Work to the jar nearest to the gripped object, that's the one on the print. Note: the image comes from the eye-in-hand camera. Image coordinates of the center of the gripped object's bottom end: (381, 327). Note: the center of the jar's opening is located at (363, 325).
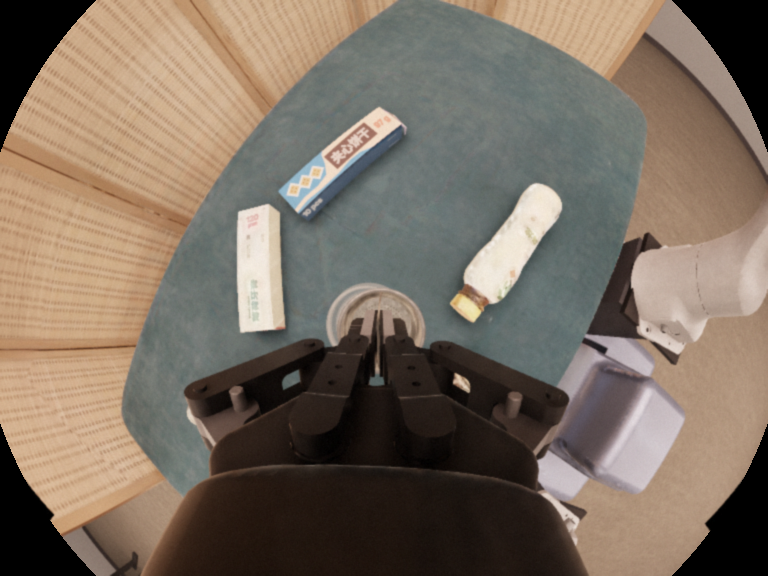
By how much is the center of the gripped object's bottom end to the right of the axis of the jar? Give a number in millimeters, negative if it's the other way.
+16
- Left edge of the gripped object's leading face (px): (347, 327)
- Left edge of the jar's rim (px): (328, 324)
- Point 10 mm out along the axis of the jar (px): (361, 326)
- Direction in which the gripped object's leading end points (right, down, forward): [-0.01, -0.07, 1.00]
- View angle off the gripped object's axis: 12°

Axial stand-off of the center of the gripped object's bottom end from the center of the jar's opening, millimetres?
Hard to tell from nearly end-on: about 22 to 43 mm. A side view would help.
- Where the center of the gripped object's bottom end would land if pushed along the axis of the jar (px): (385, 325)
